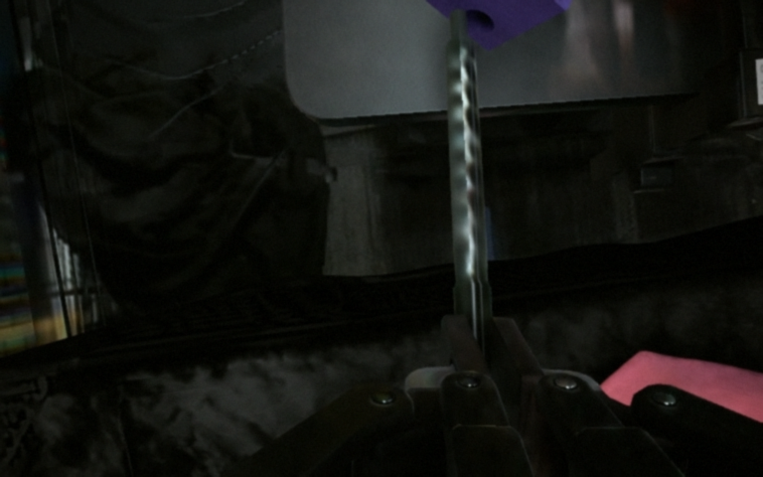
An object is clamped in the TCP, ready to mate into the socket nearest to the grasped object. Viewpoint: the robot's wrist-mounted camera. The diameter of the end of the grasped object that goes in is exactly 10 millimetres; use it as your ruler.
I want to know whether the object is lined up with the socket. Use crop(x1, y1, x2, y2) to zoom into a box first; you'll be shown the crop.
crop(380, 0, 540, 160)
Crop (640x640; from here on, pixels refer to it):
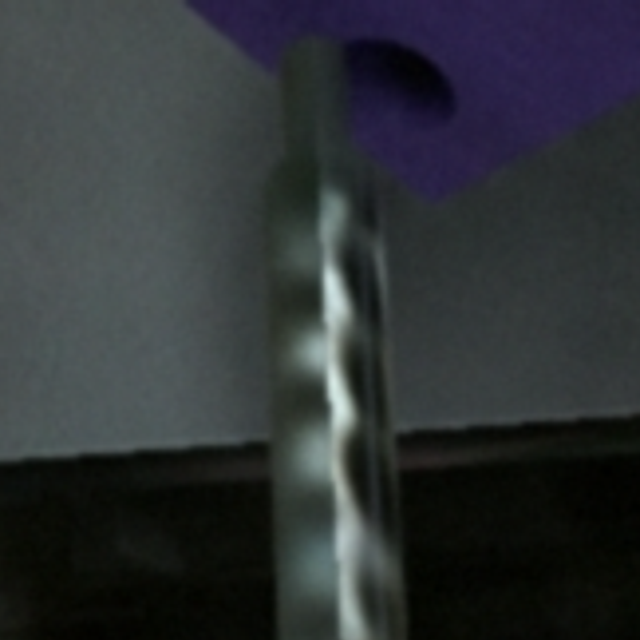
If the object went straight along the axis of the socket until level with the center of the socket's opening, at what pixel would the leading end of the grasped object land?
[327, 30]
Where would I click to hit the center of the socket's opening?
[394, 86]
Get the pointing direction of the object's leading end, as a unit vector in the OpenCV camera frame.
[0.00, -0.96, 0.29]
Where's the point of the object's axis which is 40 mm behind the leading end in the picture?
[333, 480]
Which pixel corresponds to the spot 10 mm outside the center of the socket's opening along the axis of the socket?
[347, 178]
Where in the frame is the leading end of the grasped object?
[313, 58]
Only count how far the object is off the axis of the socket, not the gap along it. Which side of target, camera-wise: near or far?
Near.
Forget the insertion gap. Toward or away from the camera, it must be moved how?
Away from the camera
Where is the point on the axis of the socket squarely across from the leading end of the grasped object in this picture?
[380, 113]
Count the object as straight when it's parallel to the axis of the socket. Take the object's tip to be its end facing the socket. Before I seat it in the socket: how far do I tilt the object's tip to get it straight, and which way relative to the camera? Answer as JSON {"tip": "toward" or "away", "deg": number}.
{"tip": "toward", "deg": 7.6}
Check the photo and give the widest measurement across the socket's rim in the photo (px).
133 px
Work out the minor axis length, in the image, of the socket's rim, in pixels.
80 px
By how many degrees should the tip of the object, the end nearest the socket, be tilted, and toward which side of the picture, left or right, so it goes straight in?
25.6° to the right
